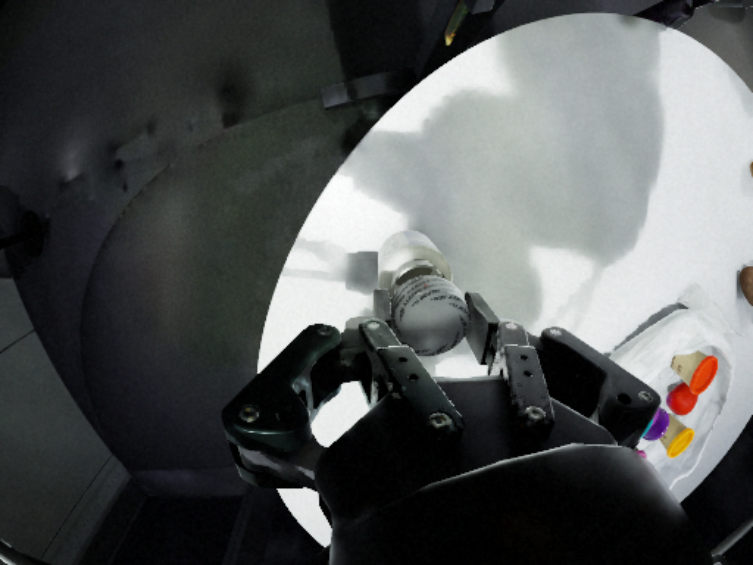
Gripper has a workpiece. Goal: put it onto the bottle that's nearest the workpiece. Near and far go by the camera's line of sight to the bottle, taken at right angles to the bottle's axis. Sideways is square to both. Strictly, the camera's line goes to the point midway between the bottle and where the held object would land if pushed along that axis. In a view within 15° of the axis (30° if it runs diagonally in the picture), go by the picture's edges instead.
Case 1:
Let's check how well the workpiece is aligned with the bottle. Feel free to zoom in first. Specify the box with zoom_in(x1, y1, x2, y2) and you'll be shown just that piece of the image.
zoom_in(330, 240, 480, 390)
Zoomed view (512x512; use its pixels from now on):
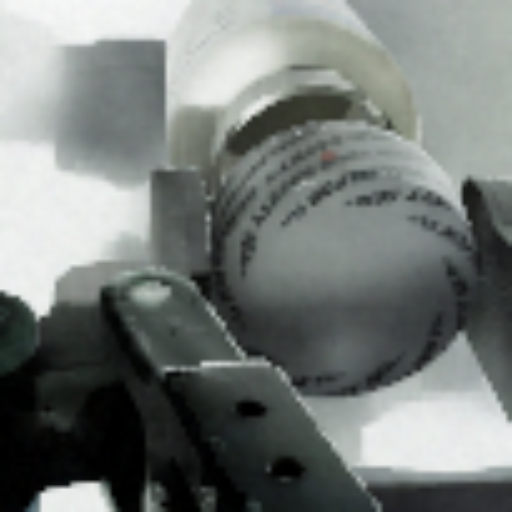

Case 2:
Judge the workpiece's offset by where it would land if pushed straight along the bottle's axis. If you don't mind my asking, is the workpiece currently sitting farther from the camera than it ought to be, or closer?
farther

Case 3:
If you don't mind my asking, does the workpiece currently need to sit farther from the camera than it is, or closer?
closer

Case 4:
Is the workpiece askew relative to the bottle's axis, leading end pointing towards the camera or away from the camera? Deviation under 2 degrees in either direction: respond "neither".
towards

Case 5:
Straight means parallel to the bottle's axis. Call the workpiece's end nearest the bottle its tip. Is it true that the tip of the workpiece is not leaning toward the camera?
No

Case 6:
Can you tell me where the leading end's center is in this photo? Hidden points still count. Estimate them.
(328, 226)

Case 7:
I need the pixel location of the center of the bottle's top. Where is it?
(311, 182)

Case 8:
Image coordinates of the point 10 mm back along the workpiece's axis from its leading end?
(337, 264)

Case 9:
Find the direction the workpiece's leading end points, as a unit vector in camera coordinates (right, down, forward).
[-0.01, -0.49, 0.87]

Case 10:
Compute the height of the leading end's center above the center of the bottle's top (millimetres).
15.0

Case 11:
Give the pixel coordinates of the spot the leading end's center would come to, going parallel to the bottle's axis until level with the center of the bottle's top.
(315, 193)

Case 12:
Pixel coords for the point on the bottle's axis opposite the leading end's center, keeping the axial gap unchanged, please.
(324, 214)
